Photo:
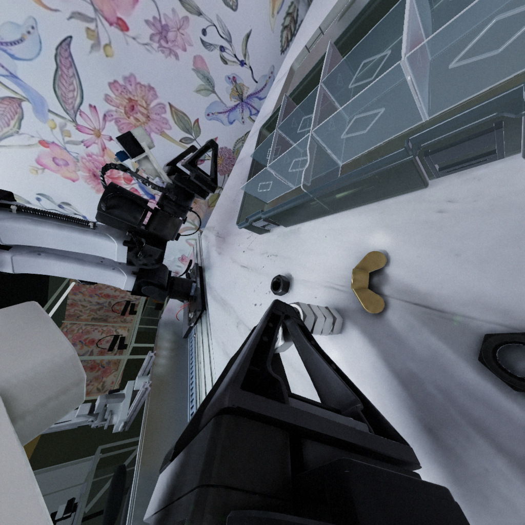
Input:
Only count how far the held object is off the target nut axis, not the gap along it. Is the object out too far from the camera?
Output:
No
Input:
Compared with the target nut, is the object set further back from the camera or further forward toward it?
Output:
Further forward
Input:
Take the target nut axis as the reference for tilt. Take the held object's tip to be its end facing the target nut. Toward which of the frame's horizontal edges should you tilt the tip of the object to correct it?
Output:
Toward the bottom edge
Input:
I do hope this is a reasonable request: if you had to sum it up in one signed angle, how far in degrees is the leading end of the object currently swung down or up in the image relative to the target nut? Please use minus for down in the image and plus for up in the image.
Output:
+5°
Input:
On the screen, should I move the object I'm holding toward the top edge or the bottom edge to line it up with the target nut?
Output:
top
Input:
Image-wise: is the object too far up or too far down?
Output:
Too far down
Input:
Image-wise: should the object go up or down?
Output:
Up
